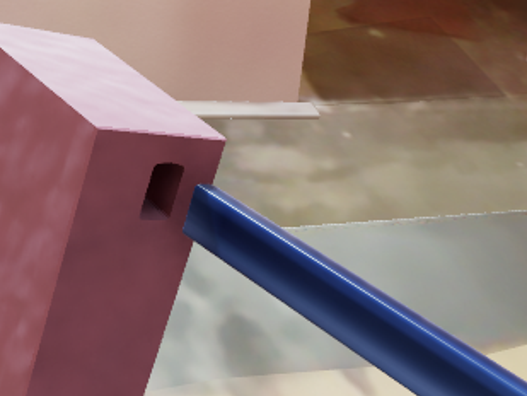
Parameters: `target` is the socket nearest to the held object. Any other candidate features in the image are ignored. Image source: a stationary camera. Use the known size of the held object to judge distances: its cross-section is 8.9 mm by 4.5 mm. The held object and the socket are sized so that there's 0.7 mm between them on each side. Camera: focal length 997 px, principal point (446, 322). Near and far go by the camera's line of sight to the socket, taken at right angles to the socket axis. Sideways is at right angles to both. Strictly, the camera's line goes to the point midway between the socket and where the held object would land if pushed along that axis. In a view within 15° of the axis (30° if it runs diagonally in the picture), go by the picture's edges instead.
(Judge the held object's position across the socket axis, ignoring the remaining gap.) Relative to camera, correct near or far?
Near
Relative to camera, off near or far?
Far
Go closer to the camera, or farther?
Closer.
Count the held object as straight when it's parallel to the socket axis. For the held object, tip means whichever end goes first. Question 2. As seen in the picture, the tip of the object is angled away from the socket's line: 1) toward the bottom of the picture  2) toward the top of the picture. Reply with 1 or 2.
1
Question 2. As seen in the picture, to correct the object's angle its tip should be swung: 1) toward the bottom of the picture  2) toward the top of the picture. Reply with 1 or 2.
2
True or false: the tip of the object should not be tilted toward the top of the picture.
False
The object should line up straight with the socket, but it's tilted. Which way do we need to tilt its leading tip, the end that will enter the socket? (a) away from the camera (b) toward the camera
b
